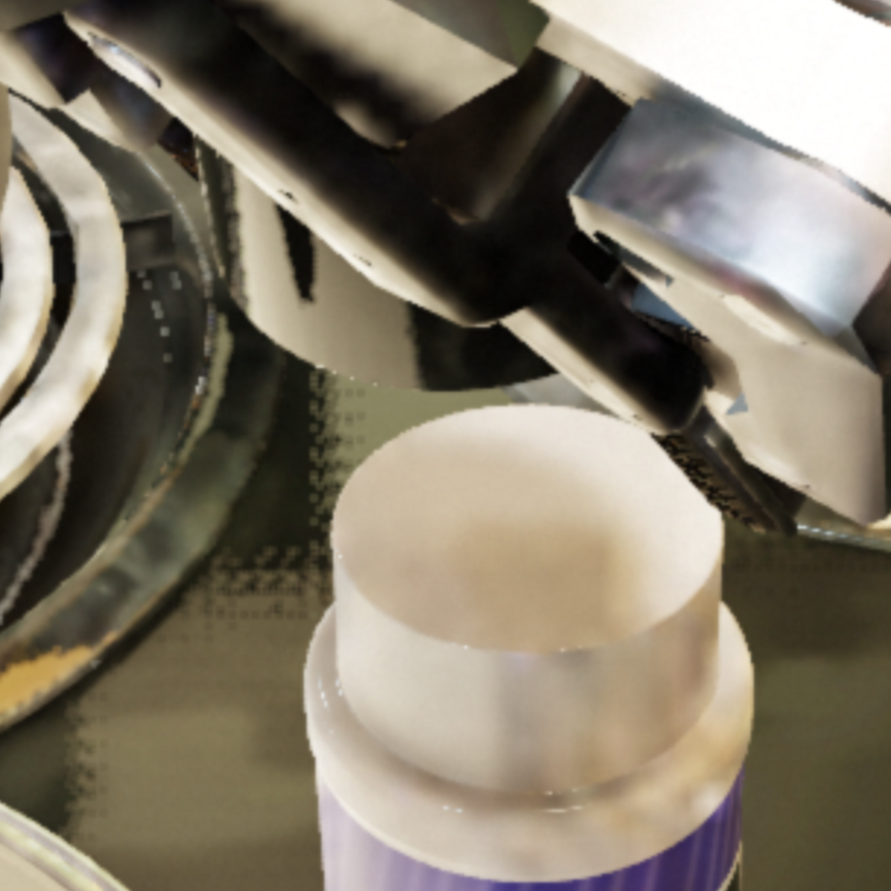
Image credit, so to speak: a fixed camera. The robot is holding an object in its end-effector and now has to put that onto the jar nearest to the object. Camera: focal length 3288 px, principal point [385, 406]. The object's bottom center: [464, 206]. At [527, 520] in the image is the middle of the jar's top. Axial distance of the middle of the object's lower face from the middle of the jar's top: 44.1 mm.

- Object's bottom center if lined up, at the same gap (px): [524, 134]
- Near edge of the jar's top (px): [530, 651]
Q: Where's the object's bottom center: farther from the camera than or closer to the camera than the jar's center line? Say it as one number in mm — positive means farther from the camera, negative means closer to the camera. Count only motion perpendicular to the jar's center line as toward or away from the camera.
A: -11.4
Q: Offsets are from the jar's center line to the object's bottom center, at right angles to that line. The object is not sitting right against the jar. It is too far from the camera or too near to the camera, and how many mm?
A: Too near to the camera, by 11.4 mm.
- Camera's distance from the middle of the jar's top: 32.0 cm
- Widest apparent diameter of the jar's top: 392 px
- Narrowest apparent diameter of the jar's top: 245 px
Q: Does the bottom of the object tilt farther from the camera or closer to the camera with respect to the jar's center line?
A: Farther
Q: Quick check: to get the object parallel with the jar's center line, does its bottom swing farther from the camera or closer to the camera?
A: Closer
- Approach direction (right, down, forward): [0.03, 0.80, 0.60]
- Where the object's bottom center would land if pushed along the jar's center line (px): [472, 597]
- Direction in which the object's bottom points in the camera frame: [0.09, 0.68, 0.73]
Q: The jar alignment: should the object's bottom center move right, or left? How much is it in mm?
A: 5.4 mm right
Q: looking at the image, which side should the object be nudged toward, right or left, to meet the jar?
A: right
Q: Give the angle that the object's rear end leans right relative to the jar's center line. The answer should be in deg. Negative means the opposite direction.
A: -3
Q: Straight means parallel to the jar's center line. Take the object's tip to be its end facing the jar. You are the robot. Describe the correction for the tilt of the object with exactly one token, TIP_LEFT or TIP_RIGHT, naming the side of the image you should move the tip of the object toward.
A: TIP_LEFT
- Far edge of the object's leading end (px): [460, 38]
